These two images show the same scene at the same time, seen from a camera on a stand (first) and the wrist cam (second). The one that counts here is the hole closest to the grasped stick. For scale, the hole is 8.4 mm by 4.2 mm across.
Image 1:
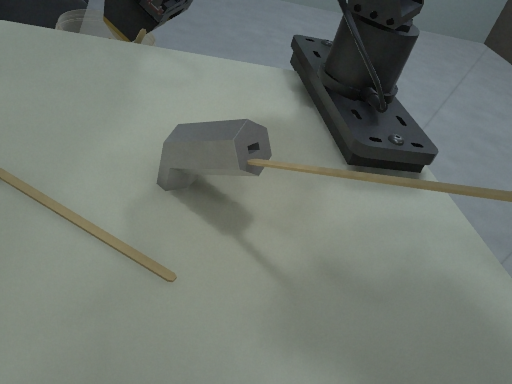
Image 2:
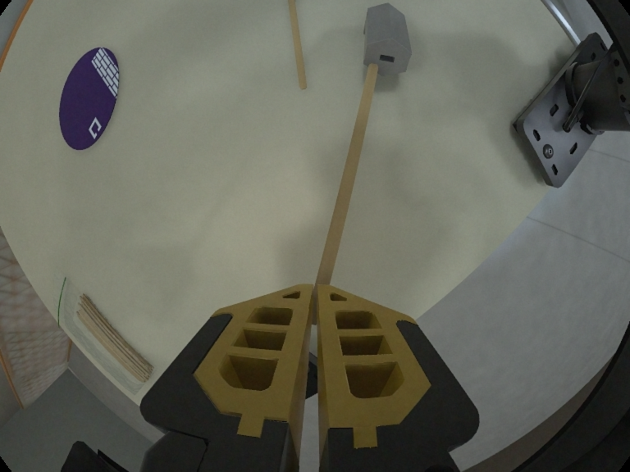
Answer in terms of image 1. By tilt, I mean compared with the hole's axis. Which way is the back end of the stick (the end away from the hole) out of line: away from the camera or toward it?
Toward it

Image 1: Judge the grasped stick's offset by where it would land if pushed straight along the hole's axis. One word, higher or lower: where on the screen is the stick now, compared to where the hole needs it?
lower

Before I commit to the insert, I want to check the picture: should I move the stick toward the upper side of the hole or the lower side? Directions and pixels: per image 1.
Move it toward the upper side in the picture.

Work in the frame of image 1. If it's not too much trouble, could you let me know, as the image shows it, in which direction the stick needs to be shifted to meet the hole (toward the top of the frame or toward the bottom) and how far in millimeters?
Toward the top of the frame, 6 mm

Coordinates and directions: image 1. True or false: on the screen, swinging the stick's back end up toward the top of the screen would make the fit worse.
False

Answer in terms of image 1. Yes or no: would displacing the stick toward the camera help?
No

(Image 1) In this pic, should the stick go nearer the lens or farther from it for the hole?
Farther
